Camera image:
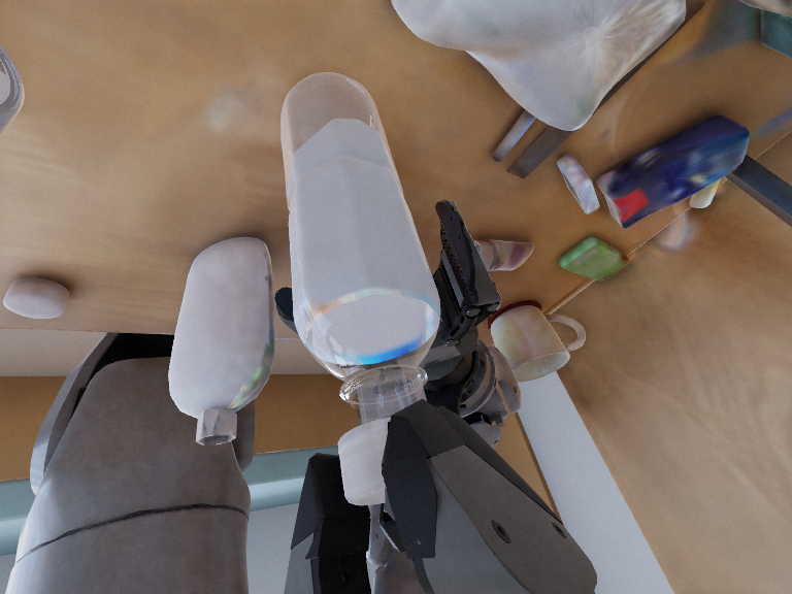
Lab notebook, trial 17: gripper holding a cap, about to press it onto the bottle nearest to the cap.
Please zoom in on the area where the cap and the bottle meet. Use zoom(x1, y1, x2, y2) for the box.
zoom(280, 340, 450, 510)
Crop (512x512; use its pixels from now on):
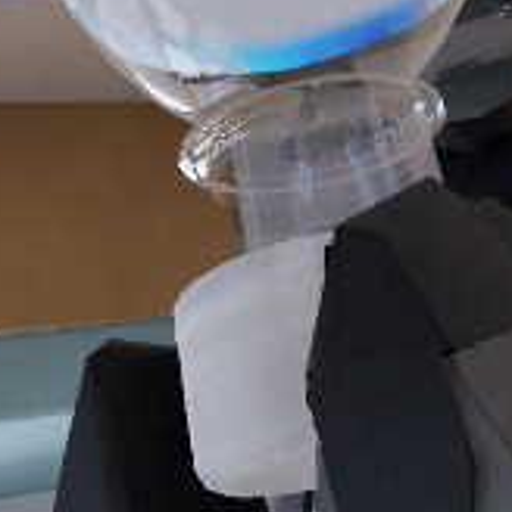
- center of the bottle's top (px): [350, 247]
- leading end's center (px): [311, 283]
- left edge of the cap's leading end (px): [175, 315]
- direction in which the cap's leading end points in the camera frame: [-0.21, -0.76, 0.61]
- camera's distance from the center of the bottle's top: 12.9 cm
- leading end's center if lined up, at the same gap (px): [357, 281]
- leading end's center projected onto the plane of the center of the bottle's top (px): [305, 249]
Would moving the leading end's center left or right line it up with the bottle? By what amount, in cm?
right, 0.5 cm
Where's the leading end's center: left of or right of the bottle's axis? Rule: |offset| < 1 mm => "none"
left
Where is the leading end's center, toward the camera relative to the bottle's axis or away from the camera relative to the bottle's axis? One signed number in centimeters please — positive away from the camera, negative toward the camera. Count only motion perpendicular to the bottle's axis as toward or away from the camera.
-0.4
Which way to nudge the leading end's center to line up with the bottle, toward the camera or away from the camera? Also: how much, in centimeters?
away, 0.4 cm
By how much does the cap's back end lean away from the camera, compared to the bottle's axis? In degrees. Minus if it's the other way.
-4
